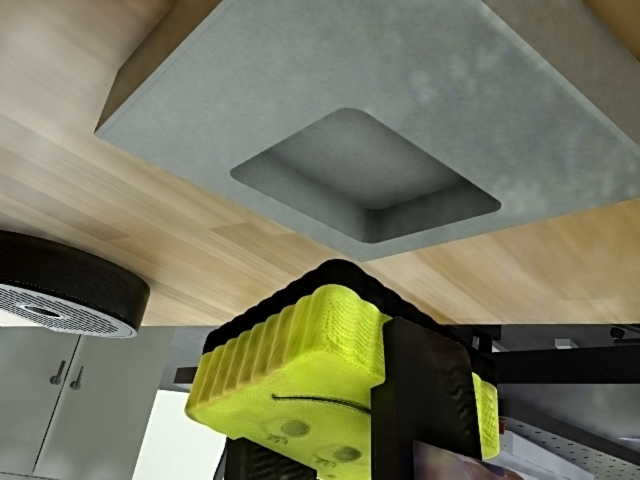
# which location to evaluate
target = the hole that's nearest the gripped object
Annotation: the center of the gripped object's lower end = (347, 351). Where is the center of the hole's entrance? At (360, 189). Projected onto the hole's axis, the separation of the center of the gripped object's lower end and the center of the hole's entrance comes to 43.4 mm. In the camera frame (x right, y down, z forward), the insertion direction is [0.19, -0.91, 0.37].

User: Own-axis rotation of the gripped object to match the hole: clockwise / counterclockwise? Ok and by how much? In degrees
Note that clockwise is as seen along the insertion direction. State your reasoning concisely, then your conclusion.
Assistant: Across its leading end, its midline runs from (261, 298) to (421, 396)
Matched to the hole, that would run from (262, 298) to (420, 396)
So it's rolled about 1° counterclockwise
Answer: Clockwise, 1°
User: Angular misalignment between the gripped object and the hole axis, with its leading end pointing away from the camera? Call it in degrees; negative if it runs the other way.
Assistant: 19
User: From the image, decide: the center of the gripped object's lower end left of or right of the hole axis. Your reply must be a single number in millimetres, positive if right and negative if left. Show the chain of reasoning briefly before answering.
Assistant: Leading end at (347, 351), hole at (360, 189)
Gap along the axis ≈ 43.4 mm
Pushed straight in, it lands at (375, 188)
Its miss has a component of 14.6 px right
Scale that way ≈ 3.8 px/mm
Offset = 14.6 / 3.8 = 3.8 mm
Answer: 3.8
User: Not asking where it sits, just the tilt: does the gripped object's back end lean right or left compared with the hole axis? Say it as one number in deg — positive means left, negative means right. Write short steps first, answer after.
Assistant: Leading end at (347, 351)
20 mm back along its center line: (335, 432)
If it were straight, that would be at (332, 439)
The difference has a component of 1.7 px right
At about 4.62 px/mm, that's 1.7 / 4.62 = 0.4 mm
Its back end leans asin(0.4 / 20) = 1° that way, so its leading end points left
Answer: -1
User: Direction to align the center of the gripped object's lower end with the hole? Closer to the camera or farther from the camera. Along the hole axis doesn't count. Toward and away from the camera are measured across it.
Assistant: Farther
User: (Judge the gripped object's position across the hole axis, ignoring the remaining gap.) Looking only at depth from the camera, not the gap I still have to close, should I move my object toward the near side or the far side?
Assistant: Toward the far side.
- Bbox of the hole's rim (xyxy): [222, 101, 510, 245]
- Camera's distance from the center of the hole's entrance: 15.7 cm
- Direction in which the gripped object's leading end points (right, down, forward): [0.16, -0.74, 0.65]
